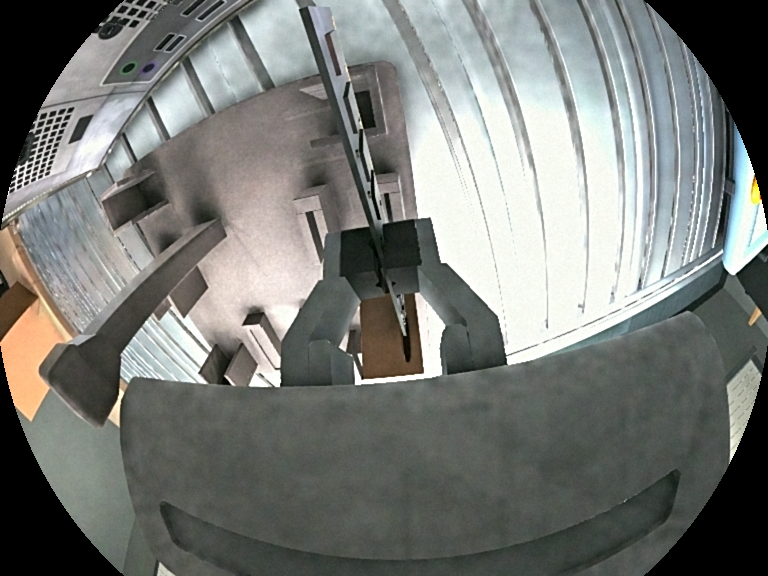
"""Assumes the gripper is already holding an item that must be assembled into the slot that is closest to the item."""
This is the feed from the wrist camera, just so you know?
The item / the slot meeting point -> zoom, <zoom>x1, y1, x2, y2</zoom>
<zoom>250, 80, 540, 370</zoom>
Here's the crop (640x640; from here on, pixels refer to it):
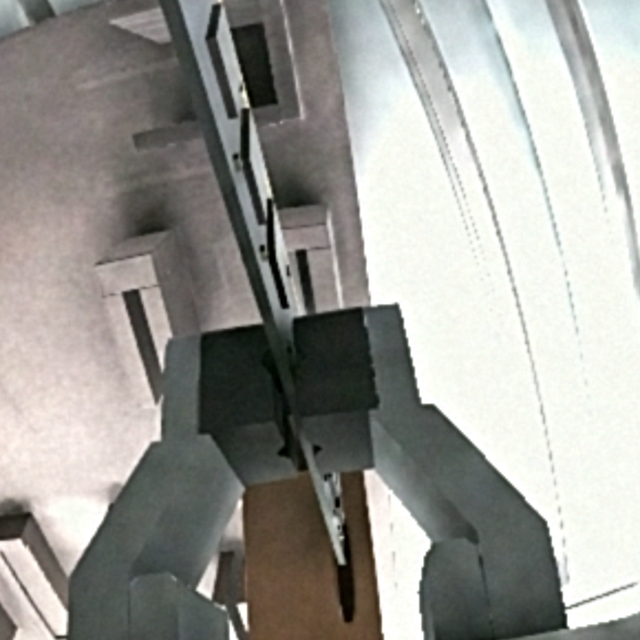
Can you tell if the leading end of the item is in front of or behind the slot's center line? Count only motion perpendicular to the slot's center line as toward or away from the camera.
behind
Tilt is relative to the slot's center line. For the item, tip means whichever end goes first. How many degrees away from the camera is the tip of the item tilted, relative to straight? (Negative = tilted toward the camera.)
-5°
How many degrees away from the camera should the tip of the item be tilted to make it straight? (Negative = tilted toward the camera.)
5°
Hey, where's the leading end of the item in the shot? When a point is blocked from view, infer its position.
x=336, y=506
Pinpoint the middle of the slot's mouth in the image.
x=341, y=557
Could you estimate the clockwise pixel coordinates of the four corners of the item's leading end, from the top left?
x=328, y=452, x=333, y=452, x=345, y=564, x=339, y=564
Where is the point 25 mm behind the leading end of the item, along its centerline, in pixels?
x=322, y=454
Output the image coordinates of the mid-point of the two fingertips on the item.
x=289, y=336
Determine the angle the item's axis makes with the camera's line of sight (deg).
26
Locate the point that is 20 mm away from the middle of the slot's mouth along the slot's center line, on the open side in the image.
x=333, y=532
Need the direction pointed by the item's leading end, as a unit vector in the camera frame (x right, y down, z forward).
[0.18, 0.49, 0.85]
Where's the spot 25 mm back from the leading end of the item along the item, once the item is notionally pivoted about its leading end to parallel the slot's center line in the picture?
x=325, y=463
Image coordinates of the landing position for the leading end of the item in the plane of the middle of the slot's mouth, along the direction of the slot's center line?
x=337, y=509
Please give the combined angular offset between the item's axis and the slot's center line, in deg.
5
